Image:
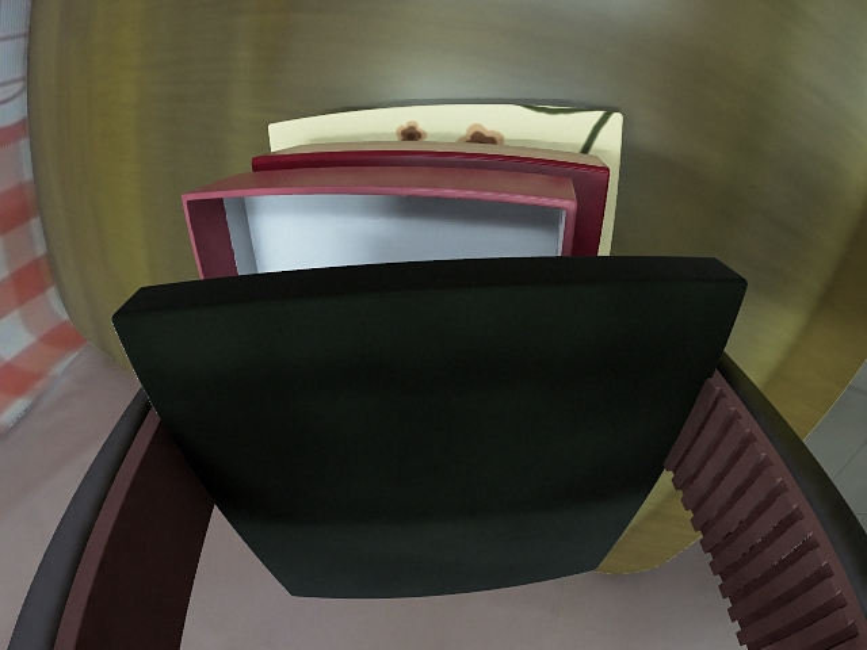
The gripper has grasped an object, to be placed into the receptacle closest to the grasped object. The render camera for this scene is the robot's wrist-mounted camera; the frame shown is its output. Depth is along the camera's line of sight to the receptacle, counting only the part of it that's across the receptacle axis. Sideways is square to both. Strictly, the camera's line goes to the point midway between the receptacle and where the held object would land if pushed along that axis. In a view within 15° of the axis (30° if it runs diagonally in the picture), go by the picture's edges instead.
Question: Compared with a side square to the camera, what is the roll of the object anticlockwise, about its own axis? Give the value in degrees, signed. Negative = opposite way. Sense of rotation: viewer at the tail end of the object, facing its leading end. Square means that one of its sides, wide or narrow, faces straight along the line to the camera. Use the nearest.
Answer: -4
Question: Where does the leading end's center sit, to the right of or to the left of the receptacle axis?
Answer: Right
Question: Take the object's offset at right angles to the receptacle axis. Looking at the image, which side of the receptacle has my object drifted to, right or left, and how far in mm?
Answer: Right, 24 mm
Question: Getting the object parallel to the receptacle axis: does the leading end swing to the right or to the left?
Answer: Right
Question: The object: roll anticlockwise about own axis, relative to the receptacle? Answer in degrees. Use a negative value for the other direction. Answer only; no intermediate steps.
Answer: +1
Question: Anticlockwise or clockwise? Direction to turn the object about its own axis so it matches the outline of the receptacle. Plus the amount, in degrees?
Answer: 1 degree clockwise
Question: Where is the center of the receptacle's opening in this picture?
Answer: [354, 380]
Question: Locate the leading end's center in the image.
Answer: [443, 479]
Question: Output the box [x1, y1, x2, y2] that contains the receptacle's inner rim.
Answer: [185, 199, 569, 519]
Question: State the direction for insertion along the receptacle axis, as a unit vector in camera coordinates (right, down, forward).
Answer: [0.28, -0.50, 0.82]
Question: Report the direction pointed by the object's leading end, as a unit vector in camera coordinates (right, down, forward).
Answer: [-0.08, -0.53, 0.84]
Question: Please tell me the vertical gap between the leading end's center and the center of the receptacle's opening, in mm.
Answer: 19
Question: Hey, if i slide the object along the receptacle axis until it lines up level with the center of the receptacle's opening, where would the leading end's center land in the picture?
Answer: [468, 407]
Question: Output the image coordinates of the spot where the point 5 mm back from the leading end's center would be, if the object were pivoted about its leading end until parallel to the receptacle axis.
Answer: [435, 502]
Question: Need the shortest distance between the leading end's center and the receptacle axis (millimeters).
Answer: 26
